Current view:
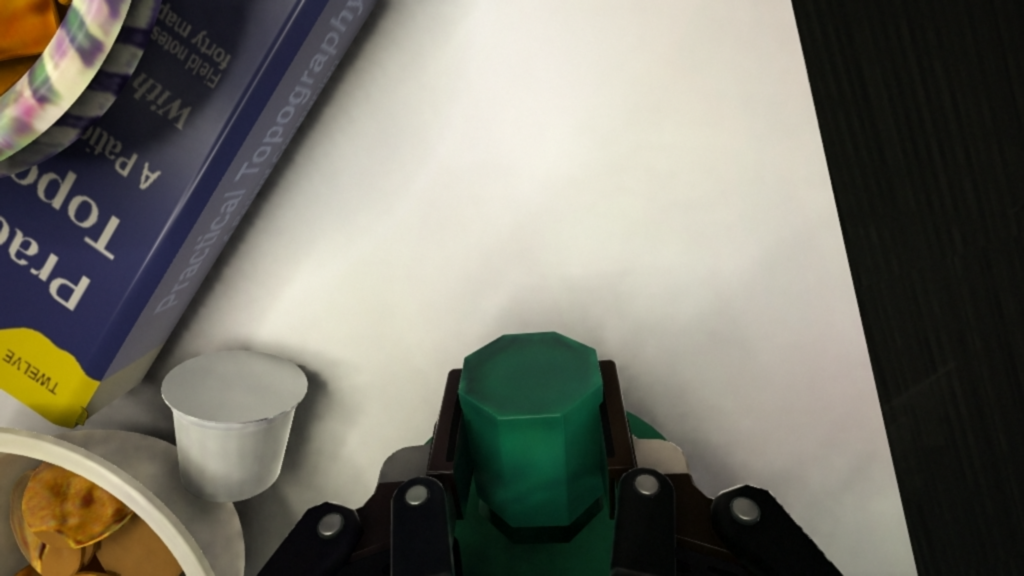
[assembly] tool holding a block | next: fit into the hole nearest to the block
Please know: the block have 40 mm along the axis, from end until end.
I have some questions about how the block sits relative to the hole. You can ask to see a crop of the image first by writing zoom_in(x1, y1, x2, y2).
zoom_in(370, 276, 670, 576)
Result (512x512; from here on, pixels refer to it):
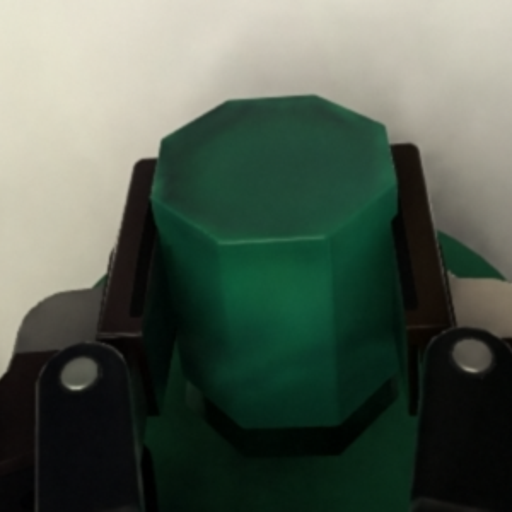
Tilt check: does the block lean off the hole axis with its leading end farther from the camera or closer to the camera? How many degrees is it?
1° closer
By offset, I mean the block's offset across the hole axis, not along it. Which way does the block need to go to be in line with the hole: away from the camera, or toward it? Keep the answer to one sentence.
It needs to go away from the camera.
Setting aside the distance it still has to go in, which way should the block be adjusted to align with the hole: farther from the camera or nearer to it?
Farther
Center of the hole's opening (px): (289, 364)
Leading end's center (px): (288, 339)
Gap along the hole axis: 9.7 mm
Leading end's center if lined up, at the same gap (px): (285, 326)
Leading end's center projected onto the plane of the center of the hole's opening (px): (293, 377)
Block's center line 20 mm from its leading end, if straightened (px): (279, 253)
